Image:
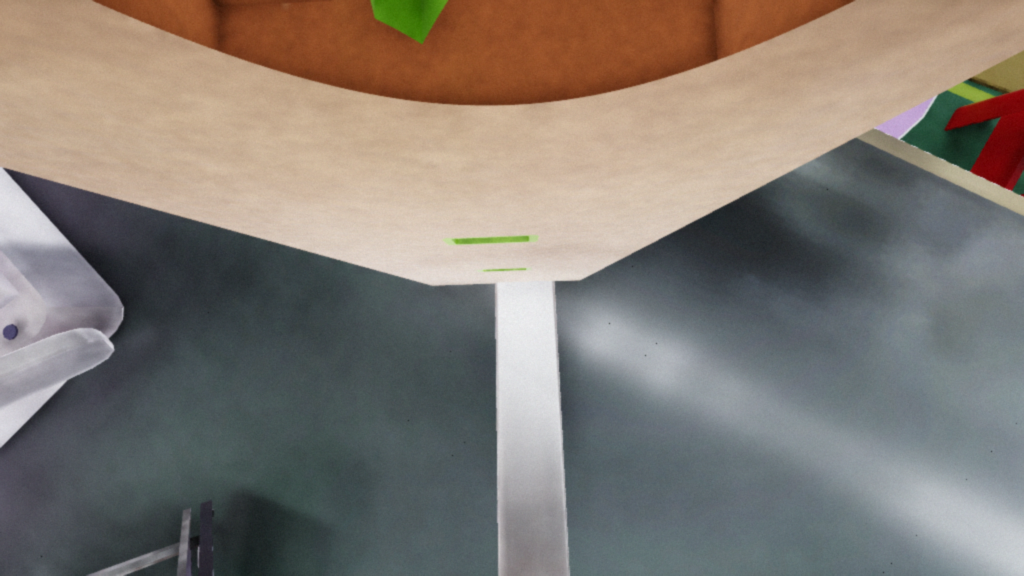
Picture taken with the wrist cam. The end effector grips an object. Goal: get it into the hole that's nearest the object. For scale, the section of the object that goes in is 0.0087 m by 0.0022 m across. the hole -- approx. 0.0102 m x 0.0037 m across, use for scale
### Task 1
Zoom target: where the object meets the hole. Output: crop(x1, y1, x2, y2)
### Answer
crop(330, 110, 730, 510)
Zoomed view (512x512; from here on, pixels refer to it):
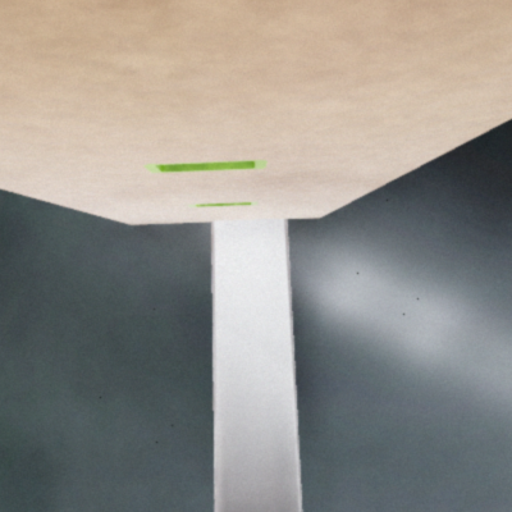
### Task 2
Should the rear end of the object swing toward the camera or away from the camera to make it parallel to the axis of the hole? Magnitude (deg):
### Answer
Away, 3°
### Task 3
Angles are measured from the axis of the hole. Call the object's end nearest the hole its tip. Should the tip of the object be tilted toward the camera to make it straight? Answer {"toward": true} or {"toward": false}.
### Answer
{"toward": true}
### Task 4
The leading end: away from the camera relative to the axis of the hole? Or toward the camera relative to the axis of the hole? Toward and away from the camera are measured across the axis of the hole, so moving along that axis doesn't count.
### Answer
Away
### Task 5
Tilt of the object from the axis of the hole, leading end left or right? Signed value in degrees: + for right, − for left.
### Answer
+1
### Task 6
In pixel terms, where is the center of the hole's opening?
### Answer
[206, 166]
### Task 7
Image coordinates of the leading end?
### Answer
[249, 220]
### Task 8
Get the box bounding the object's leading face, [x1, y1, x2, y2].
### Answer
[211, 218, 287, 222]
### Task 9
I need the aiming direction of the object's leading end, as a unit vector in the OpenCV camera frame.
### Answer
[-0.02, -0.99, 0.12]
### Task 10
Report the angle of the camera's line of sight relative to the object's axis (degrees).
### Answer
82°
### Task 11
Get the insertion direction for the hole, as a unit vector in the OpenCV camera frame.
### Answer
[-0.03, -1.00, 0.07]
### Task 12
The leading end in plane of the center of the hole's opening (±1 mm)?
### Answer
No
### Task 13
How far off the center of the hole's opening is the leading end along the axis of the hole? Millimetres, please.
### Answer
5 mm
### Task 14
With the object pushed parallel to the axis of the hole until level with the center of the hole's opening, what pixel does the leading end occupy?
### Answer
[247, 172]
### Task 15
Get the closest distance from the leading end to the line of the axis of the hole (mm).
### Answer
6 mm
